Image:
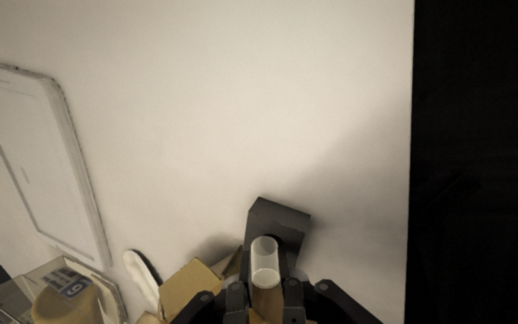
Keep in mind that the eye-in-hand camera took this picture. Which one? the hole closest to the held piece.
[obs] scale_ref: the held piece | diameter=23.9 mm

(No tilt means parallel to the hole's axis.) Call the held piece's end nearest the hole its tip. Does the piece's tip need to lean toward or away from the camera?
It needs to lean toward the camera.
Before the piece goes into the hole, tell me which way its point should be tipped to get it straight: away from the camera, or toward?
Toward
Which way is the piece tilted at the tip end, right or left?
Left
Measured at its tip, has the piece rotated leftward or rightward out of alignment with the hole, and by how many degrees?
Leftward, 21°
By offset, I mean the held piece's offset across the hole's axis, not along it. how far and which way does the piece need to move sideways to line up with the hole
5.9 mm right
